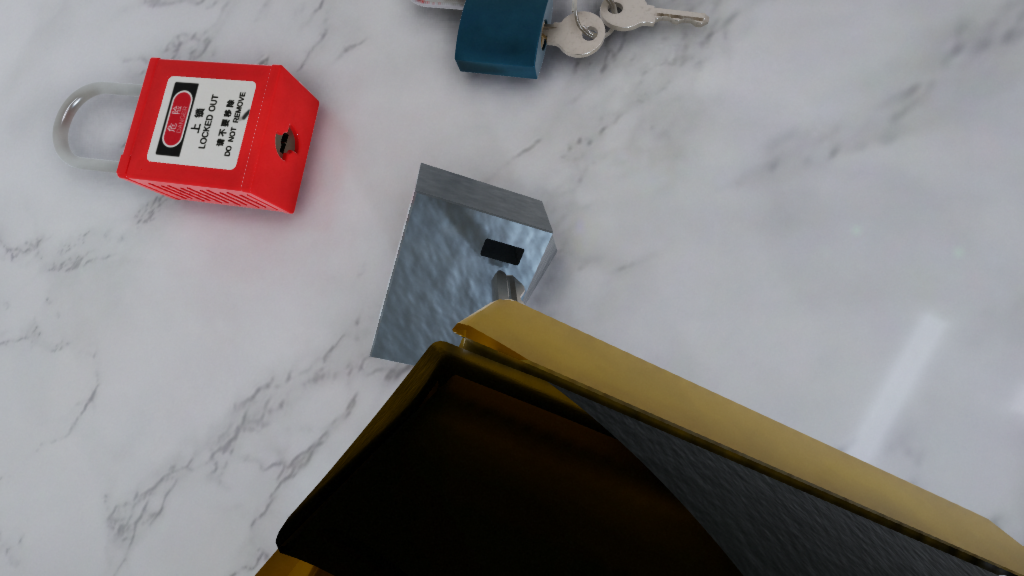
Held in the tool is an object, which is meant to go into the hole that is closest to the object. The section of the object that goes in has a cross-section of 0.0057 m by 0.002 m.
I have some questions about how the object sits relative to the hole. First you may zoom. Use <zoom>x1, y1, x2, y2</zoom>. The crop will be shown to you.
<zoom>460, 210, 570, 320</zoom>
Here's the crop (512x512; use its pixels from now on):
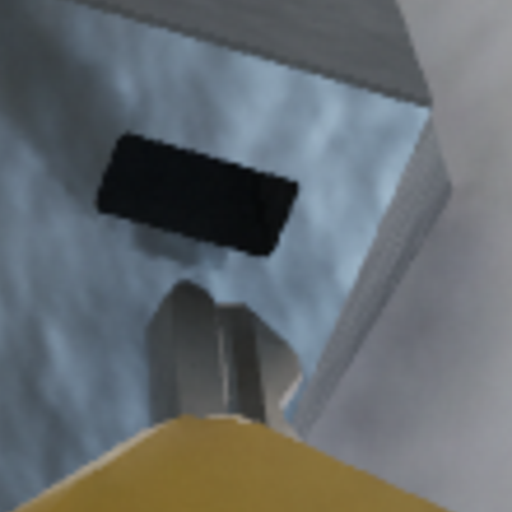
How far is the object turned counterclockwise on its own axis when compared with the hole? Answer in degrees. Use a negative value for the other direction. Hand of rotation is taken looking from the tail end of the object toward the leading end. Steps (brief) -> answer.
Across its leading end, its midline runs from (158, 284) to (261, 324)
Matched to the hole, that would run from (156, 290) to (263, 319)
So it's rolled about 7° clockwise
Final answer: -7
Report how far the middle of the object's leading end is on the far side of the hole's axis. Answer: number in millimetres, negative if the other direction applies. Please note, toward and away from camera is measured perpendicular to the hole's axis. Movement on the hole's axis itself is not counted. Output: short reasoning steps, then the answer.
Leading end at (210, 304), hole at (197, 196)
Gap along the axis ≈ 2.0 mm
Pushed straight in, it lands at (206, 278)
Its miss has a component of 82.1 px farther from the camera
Scale that way ≈ 22.73 px/mm
Offset = 82.1 / 22.73 = 3.6 mm
Final answer: 3.6
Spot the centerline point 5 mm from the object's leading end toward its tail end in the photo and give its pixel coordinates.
(219, 377)
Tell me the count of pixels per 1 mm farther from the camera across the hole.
23.3
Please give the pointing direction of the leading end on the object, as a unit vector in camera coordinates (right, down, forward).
[-0.08, -0.55, 0.83]
